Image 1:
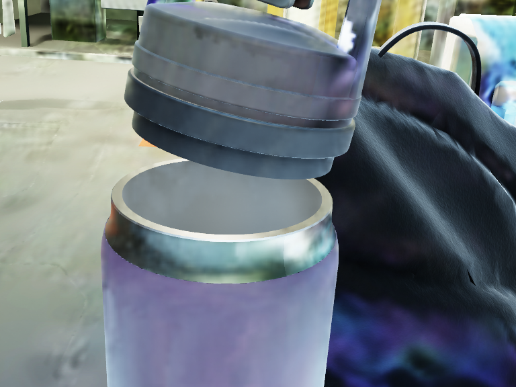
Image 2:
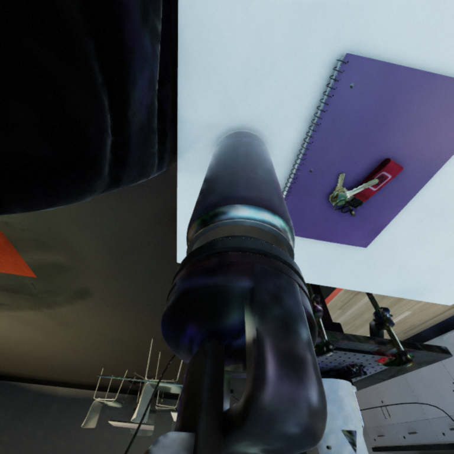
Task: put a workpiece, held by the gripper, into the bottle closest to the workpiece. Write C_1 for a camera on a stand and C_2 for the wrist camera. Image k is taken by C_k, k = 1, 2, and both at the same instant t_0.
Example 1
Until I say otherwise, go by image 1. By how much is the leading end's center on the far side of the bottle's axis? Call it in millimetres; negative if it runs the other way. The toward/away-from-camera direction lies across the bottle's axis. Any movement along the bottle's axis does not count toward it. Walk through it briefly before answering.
Image 1: leading end at (233, 141), bottle at (223, 191)
Image 2: leading end at (238, 281), bottle at (239, 262)
Let g be the gap along the axis, d the offset away from image 1's camera, and s the offset to the right in image 1
s ≈ 2.9 mm
In image 1 it looks 17.3 mm out along the axis: 0.93 g + 0.37 d = 17.3
In image 2 it looks -0.4 mm across the axis (right is positive): -0.98 d + 0.18 s = -0.4
Solving: g = 18.2 mm, d = 0.9 mm
Answer: 0.9
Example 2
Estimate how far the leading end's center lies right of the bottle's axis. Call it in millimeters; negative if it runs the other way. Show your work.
Leading end at (233, 141), bottle at (223, 191)
Gap along the axis ≈ 18.2 mm
Pushed straight in, it lands at (231, 190)
Its miss has a component of 8.1 px right
Scale that way ≈ 2.82 px/mm
Offset = 8.1 / 2.82 = 2.9 mm
Answer: 2.9
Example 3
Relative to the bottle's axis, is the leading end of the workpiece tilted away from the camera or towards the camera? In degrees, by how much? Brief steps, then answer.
Leading end at (233, 141)
30 mm back along its center line: (252, 55)
If it were straight, that would be at (236, 53)
The difference has a component of 0.5 px away from the camera
At about 0.48 px/mm, that's 0.5 / 0.48 = 1.0 mm
Its rear end leans asin(1.0 / 30) = 2° that way, so its leading end points towards the camera
Answer: Towards, 2°
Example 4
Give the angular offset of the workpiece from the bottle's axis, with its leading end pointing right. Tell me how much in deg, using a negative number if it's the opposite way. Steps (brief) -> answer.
Leading end at (233, 141)
30 mm back along its center line: (252, 55)
If it were straight, that would be at (236, 53)
The difference has a component of 16.1 px right
At about 3.06 px/mm, that's 16.1 / 3.06 = 5.3 mm
Its rear end leans asin(5.3 / 30) = 10° that way, so its leading end points left
Answer: -10
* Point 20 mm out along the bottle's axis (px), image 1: (225, 137)
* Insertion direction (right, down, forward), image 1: [-0.05, 0.93, 0.37]
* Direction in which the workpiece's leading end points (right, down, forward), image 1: [-0.23, 0.92, 0.32]
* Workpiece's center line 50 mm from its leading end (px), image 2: (236, 369)
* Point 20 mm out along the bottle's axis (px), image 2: (238, 286)
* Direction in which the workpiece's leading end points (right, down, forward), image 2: [0.07, -0.49, 0.87]
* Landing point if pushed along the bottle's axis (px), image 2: (238, 259)
